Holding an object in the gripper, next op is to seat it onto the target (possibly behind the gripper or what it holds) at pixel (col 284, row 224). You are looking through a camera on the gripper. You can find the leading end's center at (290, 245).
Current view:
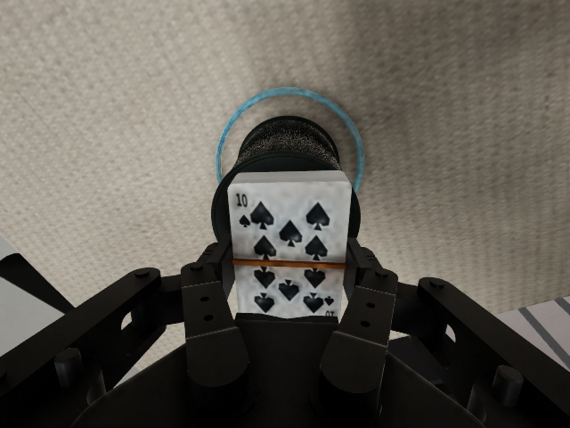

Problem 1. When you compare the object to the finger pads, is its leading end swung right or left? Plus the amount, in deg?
0 deg
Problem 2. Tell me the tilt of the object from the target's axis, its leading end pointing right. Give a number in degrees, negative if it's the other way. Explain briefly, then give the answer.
Leading end at (290, 245)
20 mm back along its center line: (289, 265)
If it were straight, that would be at (289, 268)
The difference has a component of 0.1 px right
At about 2.04 px/mm, that's 0.1 / 2.04 = 0.0 mm
Its tail end leans asin(0.0 / 20) = 0° that way
So: 0
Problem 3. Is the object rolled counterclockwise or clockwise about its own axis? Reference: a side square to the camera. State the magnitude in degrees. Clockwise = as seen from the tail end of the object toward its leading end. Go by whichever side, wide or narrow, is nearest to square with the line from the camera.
counterclockwise, 3 deg
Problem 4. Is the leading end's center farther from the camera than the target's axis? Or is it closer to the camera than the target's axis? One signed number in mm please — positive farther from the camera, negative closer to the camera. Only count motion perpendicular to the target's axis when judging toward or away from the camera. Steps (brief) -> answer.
Leading end at (290, 245), target at (284, 224)
Gap along the axis ≈ 9.0 mm
Pushed straight on, it lands at (290, 236)
Its miss has a component of 11.1 px farther from the camera
Scale that way ≈ 1.48 px/mm
Offset = 11.1 / 1.48 = 7.5 mm
So: 7.5
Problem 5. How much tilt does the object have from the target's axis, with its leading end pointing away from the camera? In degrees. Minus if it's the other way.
5
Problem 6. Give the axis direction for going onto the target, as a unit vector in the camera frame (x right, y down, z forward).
[0.04, -0.48, 0.88]
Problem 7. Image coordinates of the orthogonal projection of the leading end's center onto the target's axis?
(284, 233)
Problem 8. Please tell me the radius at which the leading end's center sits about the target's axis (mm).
8.3 mm
